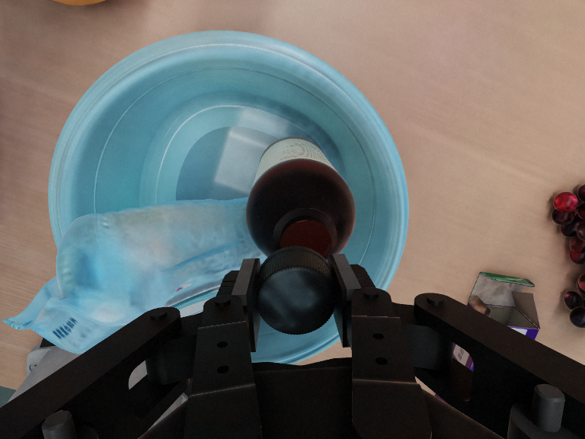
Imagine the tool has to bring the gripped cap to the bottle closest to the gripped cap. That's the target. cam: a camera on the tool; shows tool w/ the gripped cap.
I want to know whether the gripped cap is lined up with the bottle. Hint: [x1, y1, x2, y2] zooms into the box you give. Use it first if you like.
[180, 150, 340, 310]
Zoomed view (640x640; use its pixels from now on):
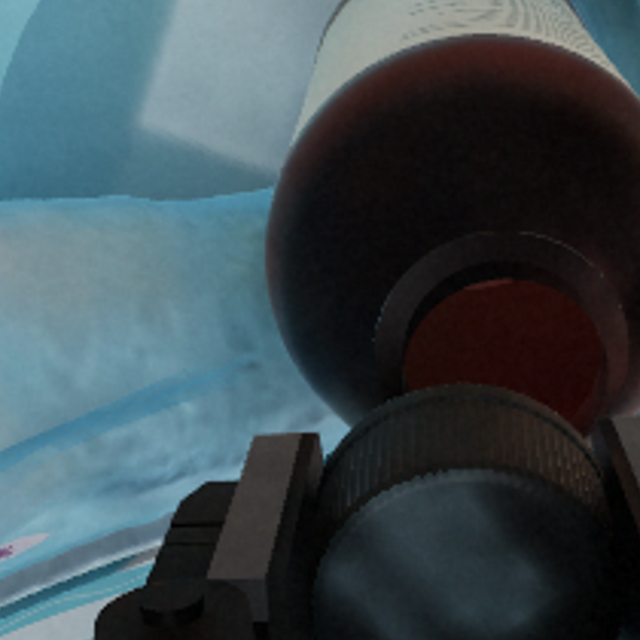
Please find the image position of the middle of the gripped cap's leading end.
(462, 518)
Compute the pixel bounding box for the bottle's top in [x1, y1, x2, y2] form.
[373, 232, 629, 470]
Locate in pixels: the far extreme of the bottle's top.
(514, 470)
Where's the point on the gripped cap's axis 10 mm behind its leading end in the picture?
(464, 568)
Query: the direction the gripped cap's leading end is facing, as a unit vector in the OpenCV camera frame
[-0.02, -0.34, 0.94]
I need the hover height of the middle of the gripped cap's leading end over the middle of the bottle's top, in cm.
3.37
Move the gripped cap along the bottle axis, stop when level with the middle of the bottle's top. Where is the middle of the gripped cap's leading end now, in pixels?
(452, 388)
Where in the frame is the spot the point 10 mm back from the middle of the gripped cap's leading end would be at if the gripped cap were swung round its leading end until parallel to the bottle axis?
(465, 568)
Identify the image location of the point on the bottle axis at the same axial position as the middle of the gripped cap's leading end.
(522, 479)
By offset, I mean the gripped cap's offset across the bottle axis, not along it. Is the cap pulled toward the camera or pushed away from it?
pushed
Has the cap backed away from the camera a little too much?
Yes
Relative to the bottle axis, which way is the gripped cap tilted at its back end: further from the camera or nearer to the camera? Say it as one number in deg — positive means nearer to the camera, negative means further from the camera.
0
